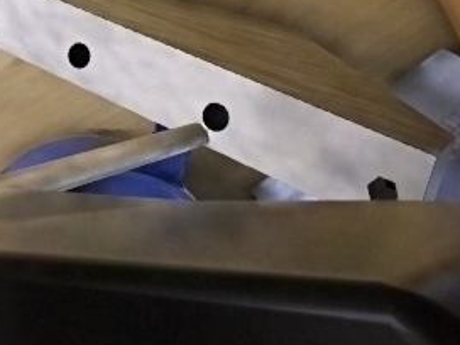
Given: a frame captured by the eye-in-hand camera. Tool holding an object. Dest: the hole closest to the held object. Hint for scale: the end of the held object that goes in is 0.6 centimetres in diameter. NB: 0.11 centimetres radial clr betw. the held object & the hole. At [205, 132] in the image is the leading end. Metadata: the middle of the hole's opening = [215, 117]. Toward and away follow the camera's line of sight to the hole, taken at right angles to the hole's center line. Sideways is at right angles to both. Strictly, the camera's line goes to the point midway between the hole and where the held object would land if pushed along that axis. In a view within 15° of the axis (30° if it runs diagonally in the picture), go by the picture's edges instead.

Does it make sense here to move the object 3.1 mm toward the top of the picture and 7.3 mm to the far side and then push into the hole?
No. Tilt the object's back end 6 degrees to the near side, pivoting on its leading end. Then make that move, and slide it straight in.
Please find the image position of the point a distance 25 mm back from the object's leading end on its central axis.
[157, 146]
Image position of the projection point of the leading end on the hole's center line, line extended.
[176, 127]
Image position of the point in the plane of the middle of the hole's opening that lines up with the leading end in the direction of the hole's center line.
[242, 121]
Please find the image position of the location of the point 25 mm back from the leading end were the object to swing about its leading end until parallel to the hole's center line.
[167, 143]
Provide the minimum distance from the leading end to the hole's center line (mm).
7.9
